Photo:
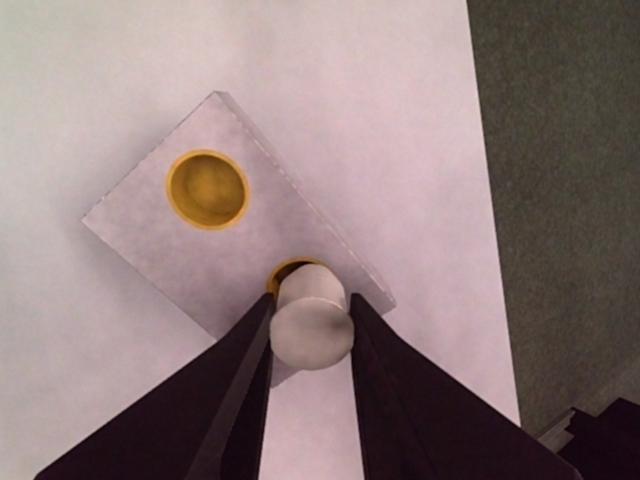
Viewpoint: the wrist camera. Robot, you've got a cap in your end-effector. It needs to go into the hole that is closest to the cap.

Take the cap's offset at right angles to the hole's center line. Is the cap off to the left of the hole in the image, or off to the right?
It's off to the right.

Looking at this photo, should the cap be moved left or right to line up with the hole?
It should be moved left.

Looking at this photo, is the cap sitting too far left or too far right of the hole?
It's sitting too far right.
